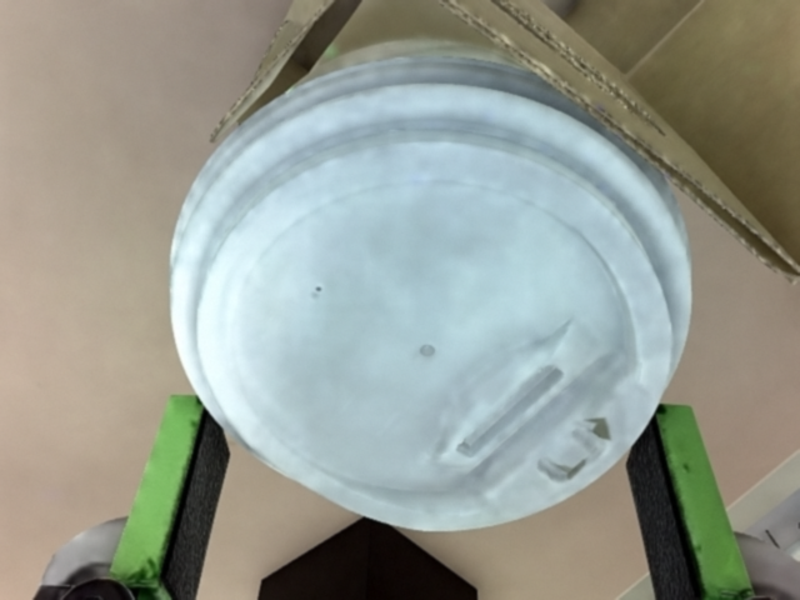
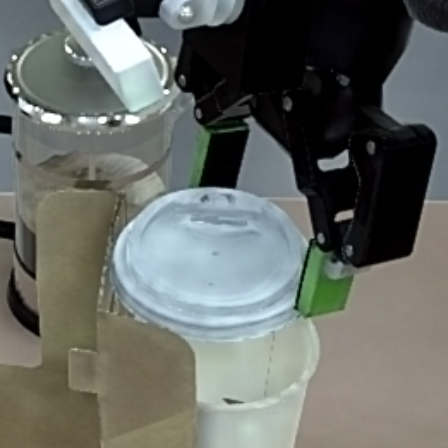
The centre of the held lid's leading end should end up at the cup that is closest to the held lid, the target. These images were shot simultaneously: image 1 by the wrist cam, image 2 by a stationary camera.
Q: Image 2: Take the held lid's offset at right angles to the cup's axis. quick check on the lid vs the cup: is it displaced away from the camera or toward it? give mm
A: toward the camera, 4.4 mm

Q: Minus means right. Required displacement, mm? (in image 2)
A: -6.4 mm

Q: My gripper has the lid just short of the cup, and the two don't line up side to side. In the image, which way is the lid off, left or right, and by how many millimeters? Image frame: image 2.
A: Left, 6.4 mm

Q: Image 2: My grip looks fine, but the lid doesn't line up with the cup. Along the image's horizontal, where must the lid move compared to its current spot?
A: To the right of it.
